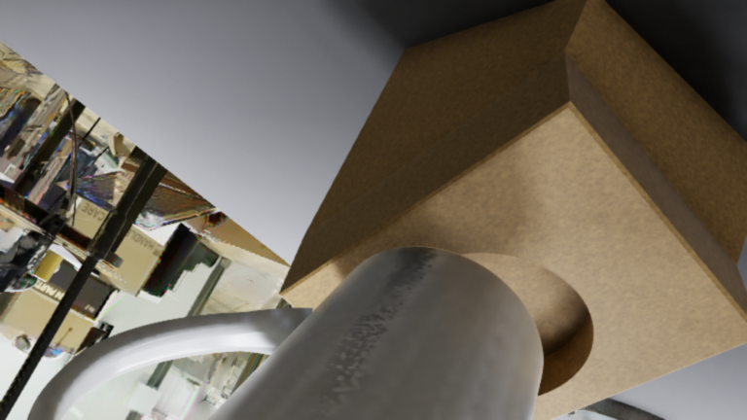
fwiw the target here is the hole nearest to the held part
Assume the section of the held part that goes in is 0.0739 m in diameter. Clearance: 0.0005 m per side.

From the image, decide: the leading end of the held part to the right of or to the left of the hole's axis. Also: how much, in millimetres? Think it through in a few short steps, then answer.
Leading end at (437, 336), hole at (486, 333)
Gap along the axis ≈ 18.4 mm
Pushed straight in, it lands at (442, 299)
Its miss has a component of 47.7 px left
Scale that way ≈ 2.78 px/mm
Offset = 47.7 / 2.78 = 17.2 mm
So: Left, 17.2 mm
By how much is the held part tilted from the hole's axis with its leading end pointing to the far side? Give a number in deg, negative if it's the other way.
6
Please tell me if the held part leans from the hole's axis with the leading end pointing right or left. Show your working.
Leading end at (437, 336)
30 mm back along its center line: (405, 394)
If it were straight, that would be at (426, 407)
The difference has a component of 22.5 px left
At about 3.32 px/mm, that's 22.5 / 3.32 = 6.8 mm
Its tail end leans asin(6.8 / 30) = 13° that way, so its leading end points right
So: Right
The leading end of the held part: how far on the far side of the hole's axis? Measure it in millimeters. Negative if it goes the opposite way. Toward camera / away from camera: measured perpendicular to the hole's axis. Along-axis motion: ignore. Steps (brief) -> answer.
Leading end at (437, 336), hole at (486, 333)
Gap along the axis ≈ 18.4 mm
Pushed straight in, it lands at (442, 299)
Its miss has a component of 27.8 px to the near side
Scale that way ≈ 2.01 px/mm
Offset = 27.8 / 2.01 = 13.8 mm
So: -13.8
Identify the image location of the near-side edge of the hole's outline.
(497, 253)
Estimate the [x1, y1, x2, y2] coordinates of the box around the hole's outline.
[386, 253, 593, 401]
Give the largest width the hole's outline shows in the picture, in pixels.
208 px
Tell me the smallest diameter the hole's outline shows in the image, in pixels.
147 px
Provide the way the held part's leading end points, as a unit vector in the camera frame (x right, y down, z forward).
[0.40, -0.44, 0.81]
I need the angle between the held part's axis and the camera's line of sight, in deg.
42°
